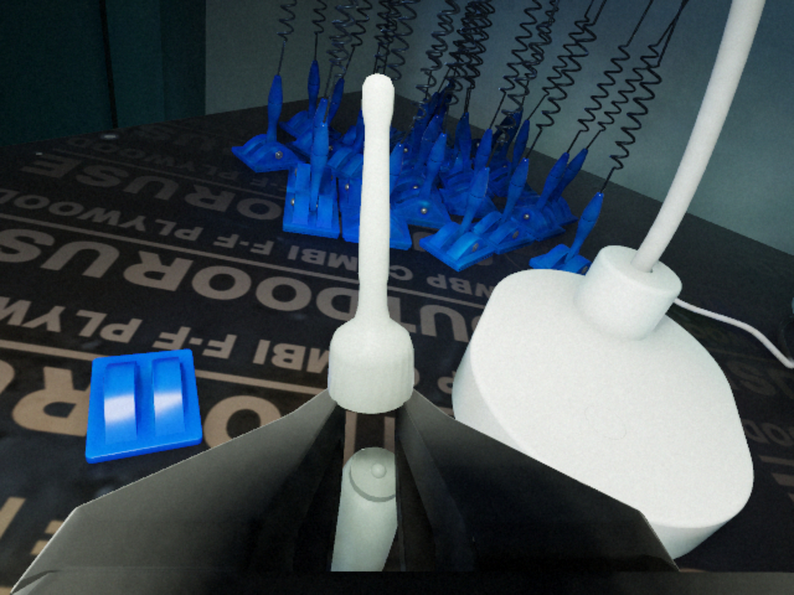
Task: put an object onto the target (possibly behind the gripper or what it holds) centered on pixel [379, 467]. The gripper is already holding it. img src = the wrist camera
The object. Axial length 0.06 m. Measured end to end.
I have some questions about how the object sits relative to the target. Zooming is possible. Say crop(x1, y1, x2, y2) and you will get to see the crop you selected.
crop(230, 220, 530, 520)
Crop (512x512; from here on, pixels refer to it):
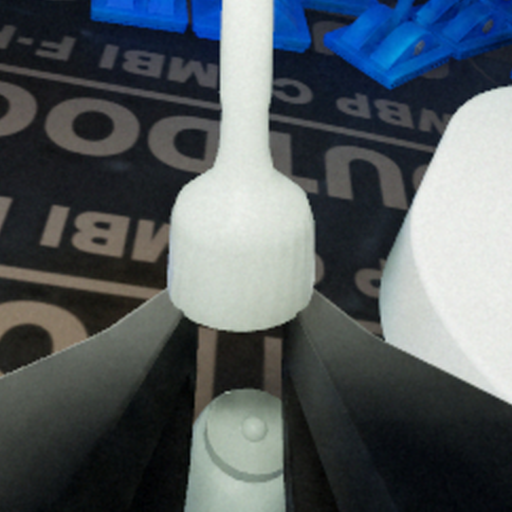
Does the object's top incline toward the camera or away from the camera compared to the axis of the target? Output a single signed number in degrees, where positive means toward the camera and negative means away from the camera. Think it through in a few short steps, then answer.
If it were straight, the object would be seen about 44° from end-on
It's seen about 55° from end-on
Its top leans 55 - 44 = 11° away from the camera, so its leading end points toward the camera
Answer: -11
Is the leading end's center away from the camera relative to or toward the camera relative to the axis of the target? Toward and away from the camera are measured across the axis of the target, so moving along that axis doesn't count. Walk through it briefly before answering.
Leading end at (240, 286), target at (256, 422)
Gap along the axis ≈ 24.0 mm
Pushed straight on, it lands at (206, 400)
Its miss has a component of 4.4 px away from the camera
Scale that way ≈ 6.09 px/mm
Offset = 4.4 / 6.09 = 0.7 mm
Answer: Away
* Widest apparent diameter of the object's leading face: 146 px
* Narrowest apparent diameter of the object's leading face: 85 px
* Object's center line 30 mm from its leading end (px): (246, 58)
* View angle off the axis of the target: 36°
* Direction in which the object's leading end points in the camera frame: [-0.04, 0.91, 0.41]
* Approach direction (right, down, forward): [-0.24, 0.78, 0.58]
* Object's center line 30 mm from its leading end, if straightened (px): (300, 92)
